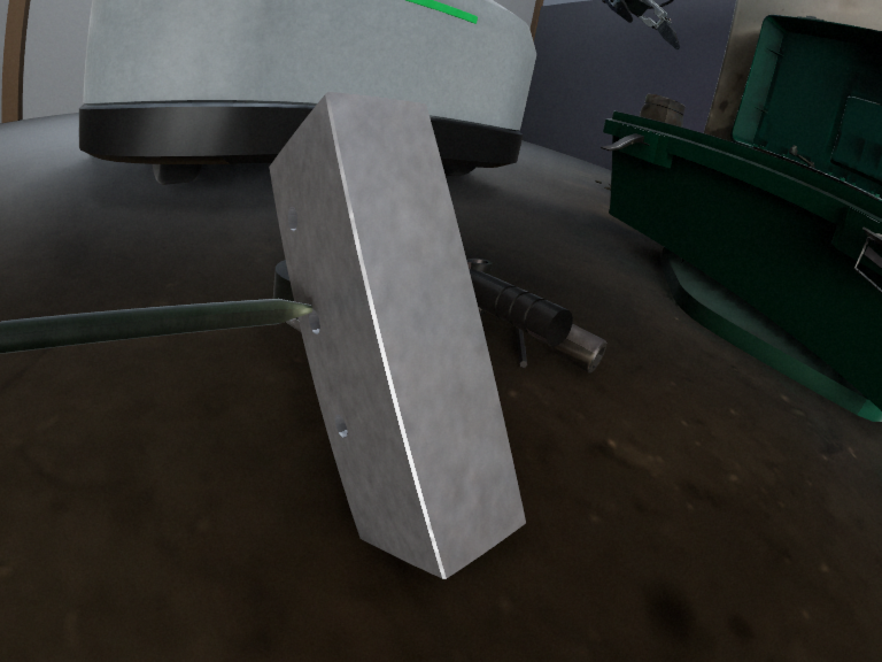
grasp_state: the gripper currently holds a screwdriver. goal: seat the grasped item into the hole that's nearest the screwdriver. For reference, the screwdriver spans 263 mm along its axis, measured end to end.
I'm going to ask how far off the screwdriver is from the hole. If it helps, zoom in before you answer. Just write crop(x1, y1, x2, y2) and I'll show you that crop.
crop(200, 210, 370, 380)
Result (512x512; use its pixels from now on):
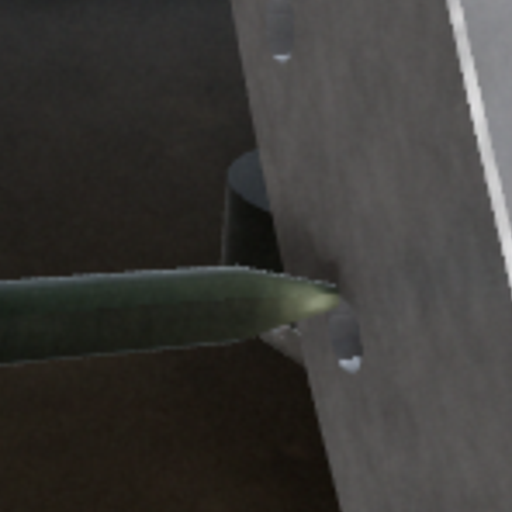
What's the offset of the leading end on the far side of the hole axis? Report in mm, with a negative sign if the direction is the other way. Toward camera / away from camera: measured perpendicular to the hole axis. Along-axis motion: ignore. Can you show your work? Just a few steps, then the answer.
Leading end at [333, 296], hole at [344, 334]
Gap along the axis ≈ 2.8 mm
Pushed straight in, it lands at [363, 291]
Its miss has a component of 26.7 px to the near side
Scale that way ≈ 4.9 px/mm
Offset = 26.7 / 4.9 = 5.4 mm
Final answer: -5.4
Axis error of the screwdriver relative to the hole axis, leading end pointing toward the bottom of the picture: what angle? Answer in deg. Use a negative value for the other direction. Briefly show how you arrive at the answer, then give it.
Leading end at [333, 296]
20 mm back along its center line: [107, 314]
If it were straight, that would be at [100, 344]
The difference has a component of 26.9 px toward the top of the picture
At about 13.51 px/mm, that's 26.9 / 13.51 = 2.0 mm
Its tail end leans asin(2.0 / 20) = 6° that way, so its leading end points toward the bottom of the picture
Final answer: 6
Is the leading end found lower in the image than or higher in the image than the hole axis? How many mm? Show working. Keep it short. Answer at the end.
Leading end at [333, 296], hole at [344, 334]
Gap along the axis ≈ 2.8 mm
Pushed straight in, it lands at [363, 291]
Its miss has a component of 39.3 px toward the top of the picture
Scale that way ≈ 11.91 px/mm
Offset = 39.3 / 11.91 = 3.3 mm
Final answer: Higher, 3.3 mm
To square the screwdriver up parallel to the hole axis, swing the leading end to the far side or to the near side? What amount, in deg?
Near side, 8°
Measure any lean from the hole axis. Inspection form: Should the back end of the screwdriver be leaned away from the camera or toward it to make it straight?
The back end should be leaned 8° away from the camera.
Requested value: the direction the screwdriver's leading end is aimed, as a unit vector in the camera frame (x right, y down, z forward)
[0.67, -0.09, 0.74]
